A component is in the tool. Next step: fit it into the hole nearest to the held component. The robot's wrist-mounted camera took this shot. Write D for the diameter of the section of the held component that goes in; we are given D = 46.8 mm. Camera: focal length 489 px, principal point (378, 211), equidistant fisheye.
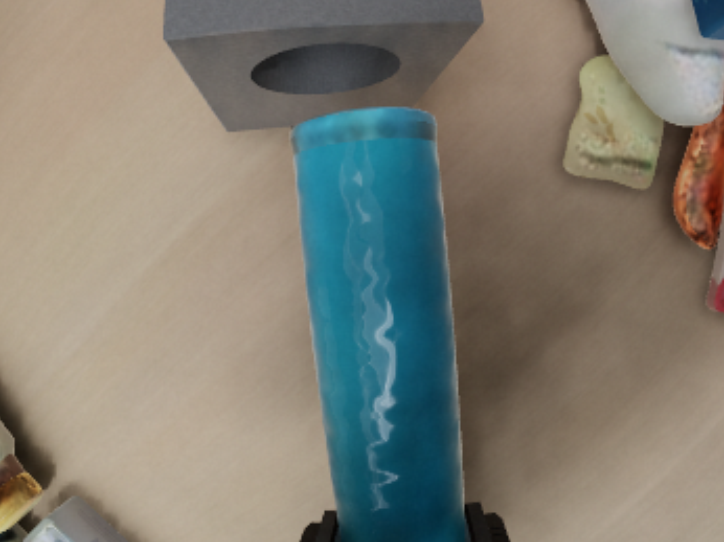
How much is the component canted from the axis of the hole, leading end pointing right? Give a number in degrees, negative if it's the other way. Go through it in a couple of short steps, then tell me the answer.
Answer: Leading end at (362, 122)
50 mm back along its center line: (377, 280)
If it were straight, that would be at (377, 280)
The difference has a component of 0.3 px right
At about 3.2 px/mm, that's 0.3 / 3.2 = 0.1 mm
Its tail end leans asin(0.1 / 50) = 0° that way
Final answer: 0
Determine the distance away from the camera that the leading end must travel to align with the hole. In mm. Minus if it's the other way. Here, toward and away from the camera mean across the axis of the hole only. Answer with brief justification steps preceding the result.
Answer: Leading end at (362, 122), hole at (325, 72)
Gap along the axis ≈ 18.4 mm
Pushed straight in, it lands at (357, 68)
Its miss has a component of 0.9 px towards the camera
Scale that way ≈ 1.01 px/mm
Offset = 0.9 / 1.01 = 0.9 mm
Final answer: 0.9
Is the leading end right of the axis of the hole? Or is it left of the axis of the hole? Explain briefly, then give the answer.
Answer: Leading end at (362, 122), hole at (325, 72)
Gap along the axis ≈ 18.4 mm
Pushed straight in, it lands at (357, 68)
Its miss has a component of 31.5 px right
Scale that way ≈ 3.07 px/mm
Offset = 31.5 / 3.07 = 10.3 mm
Final answer: Right
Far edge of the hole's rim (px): (329, 93)
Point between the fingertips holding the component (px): (403, 533)
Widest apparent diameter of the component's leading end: 145 px
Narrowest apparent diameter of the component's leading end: 29 px
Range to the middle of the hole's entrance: 16.2 cm
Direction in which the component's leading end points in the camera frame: [-0.10, -1.00, 0.02]
